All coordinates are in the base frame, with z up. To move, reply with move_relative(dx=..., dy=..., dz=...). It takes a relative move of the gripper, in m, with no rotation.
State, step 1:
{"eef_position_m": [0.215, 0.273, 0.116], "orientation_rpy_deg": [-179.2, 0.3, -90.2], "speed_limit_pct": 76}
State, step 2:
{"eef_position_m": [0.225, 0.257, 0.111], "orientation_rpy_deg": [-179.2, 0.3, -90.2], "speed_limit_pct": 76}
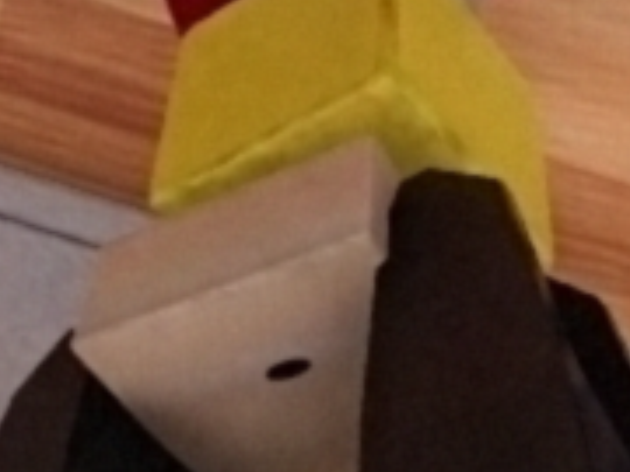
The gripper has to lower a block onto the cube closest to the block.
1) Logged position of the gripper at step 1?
[0.215, 0.273, 0.116]
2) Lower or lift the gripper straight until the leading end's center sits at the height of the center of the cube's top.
move_relative(dx=0.000, dy=0.000, dz=-0.004)
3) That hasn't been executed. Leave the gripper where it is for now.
move_relative(dx=0.000, dy=0.000, dz=0.000)
